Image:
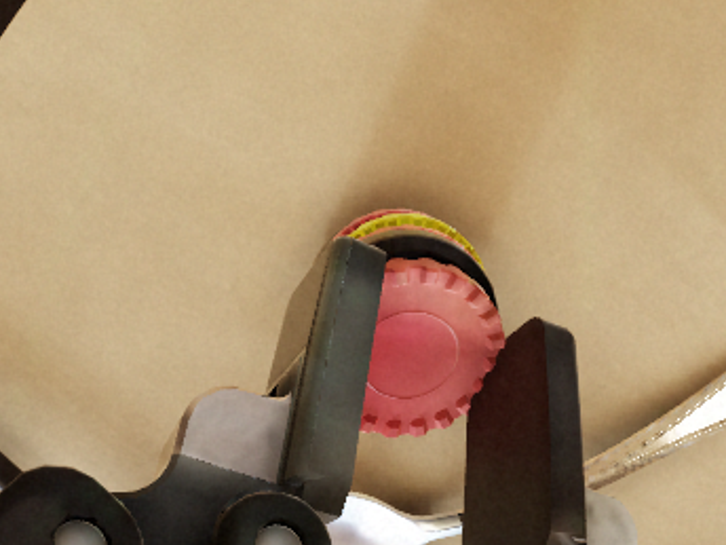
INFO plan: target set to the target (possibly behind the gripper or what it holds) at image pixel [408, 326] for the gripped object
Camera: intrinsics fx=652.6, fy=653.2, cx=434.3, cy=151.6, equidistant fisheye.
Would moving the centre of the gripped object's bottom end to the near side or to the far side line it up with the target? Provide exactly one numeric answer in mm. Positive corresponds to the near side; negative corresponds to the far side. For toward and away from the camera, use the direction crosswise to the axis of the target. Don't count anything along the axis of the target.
2
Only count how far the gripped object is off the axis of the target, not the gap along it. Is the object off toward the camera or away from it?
away
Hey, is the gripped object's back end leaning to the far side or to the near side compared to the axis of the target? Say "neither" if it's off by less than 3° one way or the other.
Far side
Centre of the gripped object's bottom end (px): (405, 344)
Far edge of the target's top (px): (438, 405)
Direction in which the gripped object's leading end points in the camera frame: [-0.21, -0.21, 0.96]
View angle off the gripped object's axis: 30°
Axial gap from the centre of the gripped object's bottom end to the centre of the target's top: 3 mm
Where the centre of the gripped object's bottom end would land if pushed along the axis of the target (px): (403, 339)
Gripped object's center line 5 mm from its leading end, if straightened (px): (408, 355)
